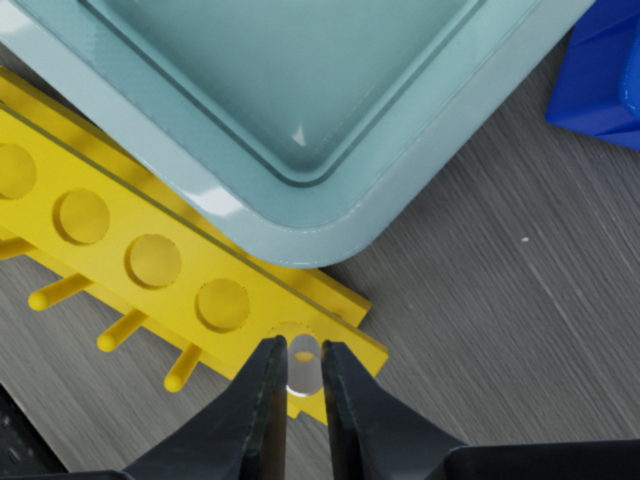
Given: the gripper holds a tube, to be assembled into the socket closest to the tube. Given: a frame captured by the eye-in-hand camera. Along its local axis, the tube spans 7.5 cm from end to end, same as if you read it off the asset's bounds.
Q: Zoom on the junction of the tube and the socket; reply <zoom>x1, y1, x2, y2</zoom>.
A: <zoom>250, 280, 400, 430</zoom>
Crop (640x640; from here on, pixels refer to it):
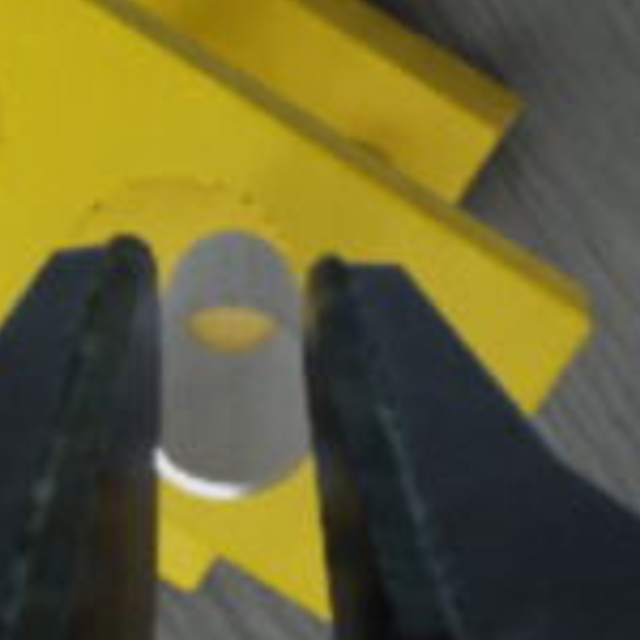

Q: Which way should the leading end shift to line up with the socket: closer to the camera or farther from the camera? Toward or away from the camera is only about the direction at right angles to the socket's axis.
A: farther

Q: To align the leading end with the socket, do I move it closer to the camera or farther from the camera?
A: farther

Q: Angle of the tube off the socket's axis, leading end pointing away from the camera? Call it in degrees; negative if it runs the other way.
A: 13

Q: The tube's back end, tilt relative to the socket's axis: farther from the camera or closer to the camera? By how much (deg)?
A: 13 deg closer

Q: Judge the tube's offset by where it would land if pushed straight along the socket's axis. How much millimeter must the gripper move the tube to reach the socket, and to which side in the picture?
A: 5 mm to the left
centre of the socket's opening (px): (175, 293)
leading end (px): (232, 290)
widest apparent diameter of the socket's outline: 234 px
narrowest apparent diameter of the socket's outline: 225 px
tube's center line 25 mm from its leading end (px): (231, 316)
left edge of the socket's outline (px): (58, 287)
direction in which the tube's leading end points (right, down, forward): [-0.03, 0.11, 0.99]
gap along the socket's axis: 5 mm
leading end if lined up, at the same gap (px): (173, 309)
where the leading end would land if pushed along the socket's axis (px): (232, 274)
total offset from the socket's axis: 6 mm
